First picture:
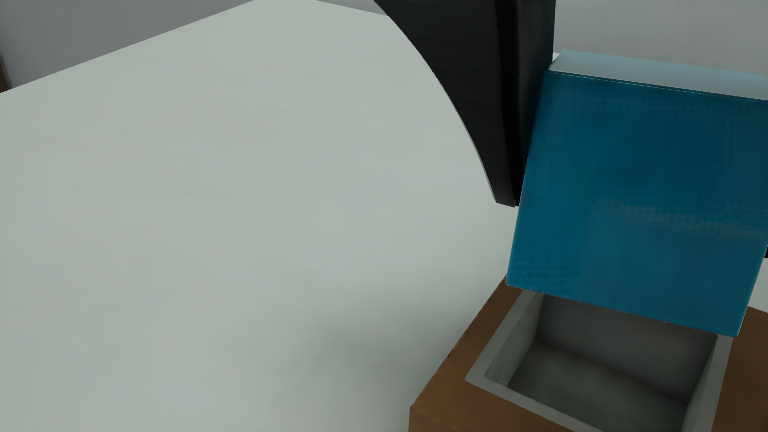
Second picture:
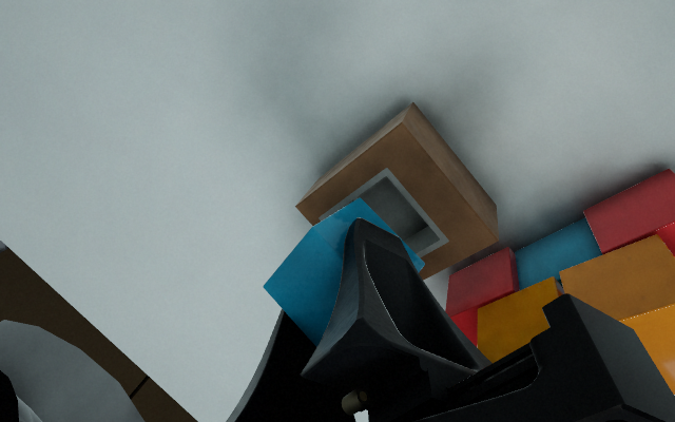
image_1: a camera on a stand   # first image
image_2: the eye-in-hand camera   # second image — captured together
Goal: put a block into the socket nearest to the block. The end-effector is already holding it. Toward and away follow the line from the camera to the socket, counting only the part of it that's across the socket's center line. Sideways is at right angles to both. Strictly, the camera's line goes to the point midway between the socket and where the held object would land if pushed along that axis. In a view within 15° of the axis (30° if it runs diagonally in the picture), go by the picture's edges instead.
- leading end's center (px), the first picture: [616, 268]
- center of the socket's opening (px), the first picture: [605, 354]
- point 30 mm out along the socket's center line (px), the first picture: [638, 246]
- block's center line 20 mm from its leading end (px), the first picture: [639, 174]
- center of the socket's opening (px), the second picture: [381, 229]
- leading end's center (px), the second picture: [365, 256]
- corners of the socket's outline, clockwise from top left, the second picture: [325, 219], [386, 175], [440, 239], [377, 275]
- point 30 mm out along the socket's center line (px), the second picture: [367, 263]
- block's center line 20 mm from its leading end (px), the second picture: [344, 275]
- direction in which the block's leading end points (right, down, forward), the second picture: [0.48, -0.30, 0.83]
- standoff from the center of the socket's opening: 22.8 mm
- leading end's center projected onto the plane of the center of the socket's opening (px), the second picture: [376, 231]
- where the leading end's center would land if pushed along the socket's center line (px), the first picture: [593, 347]

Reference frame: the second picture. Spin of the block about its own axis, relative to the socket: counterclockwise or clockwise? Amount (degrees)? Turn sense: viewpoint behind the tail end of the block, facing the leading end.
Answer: 12° counterclockwise

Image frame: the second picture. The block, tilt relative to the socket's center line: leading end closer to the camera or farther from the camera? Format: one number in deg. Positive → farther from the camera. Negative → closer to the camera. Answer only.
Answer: 4

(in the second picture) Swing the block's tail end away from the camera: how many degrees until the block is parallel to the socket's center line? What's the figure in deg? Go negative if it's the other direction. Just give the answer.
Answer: 4

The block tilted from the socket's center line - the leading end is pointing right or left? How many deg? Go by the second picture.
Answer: 14° right

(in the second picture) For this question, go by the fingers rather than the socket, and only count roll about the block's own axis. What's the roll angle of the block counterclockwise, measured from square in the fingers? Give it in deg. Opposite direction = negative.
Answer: 1
